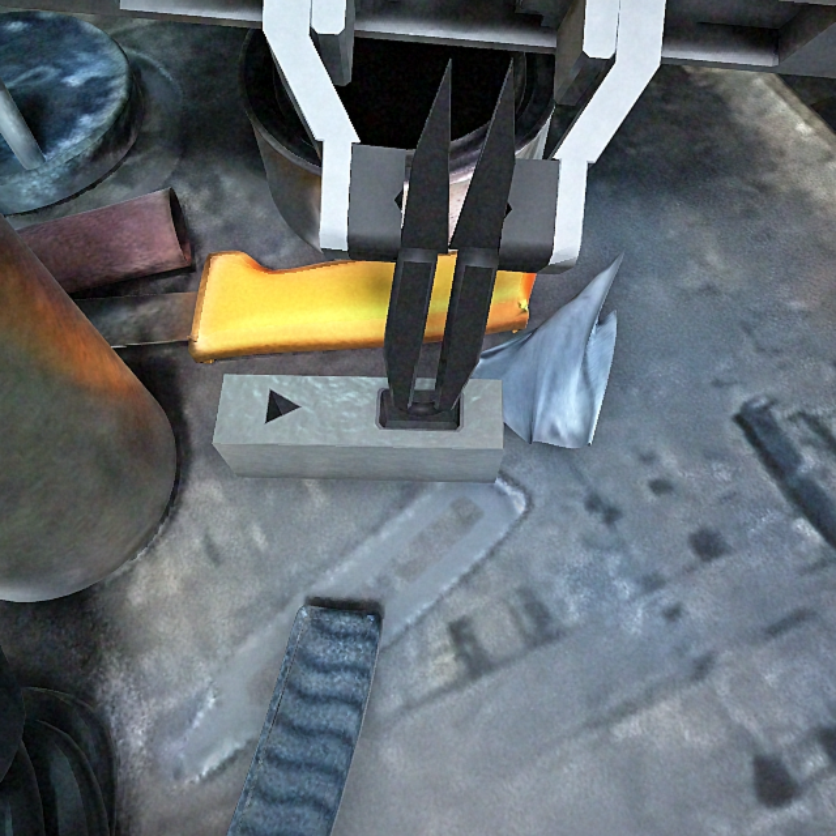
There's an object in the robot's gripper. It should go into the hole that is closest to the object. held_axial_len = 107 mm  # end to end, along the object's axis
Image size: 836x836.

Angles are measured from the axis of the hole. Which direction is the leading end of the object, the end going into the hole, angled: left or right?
left
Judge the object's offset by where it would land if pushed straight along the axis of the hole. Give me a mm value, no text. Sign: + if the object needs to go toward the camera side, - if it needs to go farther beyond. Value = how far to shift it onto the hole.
-2.3
